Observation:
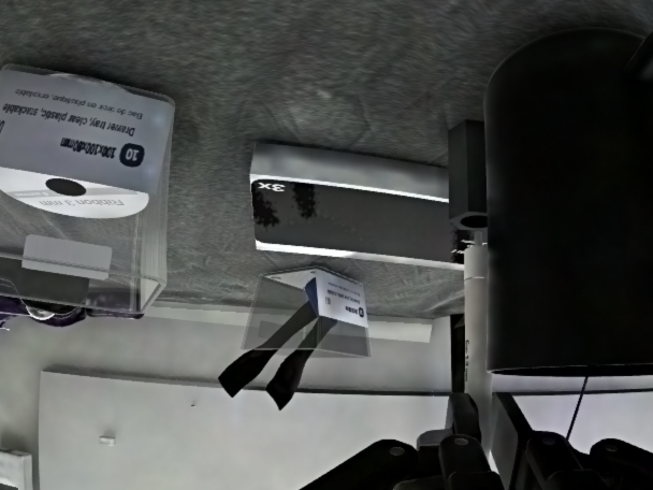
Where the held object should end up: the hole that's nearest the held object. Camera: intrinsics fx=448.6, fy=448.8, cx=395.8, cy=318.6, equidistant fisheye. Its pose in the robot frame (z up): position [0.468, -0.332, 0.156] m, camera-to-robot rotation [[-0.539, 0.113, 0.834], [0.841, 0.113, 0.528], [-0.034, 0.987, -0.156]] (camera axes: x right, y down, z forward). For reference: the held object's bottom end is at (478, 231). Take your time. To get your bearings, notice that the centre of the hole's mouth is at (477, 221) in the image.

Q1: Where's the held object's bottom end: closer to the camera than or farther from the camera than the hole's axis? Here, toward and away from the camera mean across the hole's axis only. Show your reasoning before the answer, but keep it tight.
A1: Leading end at (478, 231), hole at (477, 221)
Gap along the axis ≈ 3.0 mm
Pushed straight in, it lands at (478, 224)
Its miss has a component of 2.4 px farther from the camera
Scale that way ≈ 0.87 px/mm
Offset = 2.4 / 0.87 = 2.8 mm
Answer: Farther

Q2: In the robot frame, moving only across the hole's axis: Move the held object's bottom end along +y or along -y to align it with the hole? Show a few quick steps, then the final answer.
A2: Move right ≈ -0.2 mm, along [-0.68, 0.73, 0.00]
Move farther from the camera ≈ -2.8 mm, along [0.73, 0.68, 0.00]
y: -0.2 × 0.73 + -2.8 × 0.68 = -2.0 mm
Answer: -y

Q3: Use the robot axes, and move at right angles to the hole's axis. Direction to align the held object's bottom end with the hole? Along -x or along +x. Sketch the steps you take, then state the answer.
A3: Move right ≈ -0.2 mm, along [-0.68, 0.73, 0.00]
Move farther from the camera ≈ -2.8 mm, along [0.73, 0.68, 0.00]
x: -0.2 × -0.68 + -2.8 × 0.73 = -1.9 mm
Answer: -x

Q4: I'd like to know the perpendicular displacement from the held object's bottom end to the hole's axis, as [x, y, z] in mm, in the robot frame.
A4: [-1.9, -2.0, 0.0]

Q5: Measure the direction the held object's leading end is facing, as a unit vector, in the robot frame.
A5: [0.01, 0.00, -1.00]

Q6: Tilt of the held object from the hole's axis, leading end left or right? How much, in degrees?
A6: 0 degrees

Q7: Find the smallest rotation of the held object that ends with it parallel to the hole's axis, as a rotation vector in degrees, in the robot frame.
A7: [0, 1, 0]
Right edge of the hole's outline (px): (495, 221)
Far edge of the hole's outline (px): (477, 228)
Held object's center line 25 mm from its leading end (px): (478, 289)
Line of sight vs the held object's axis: 69 degrees
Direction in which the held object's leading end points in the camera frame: [0.03, -0.99, 0.17]
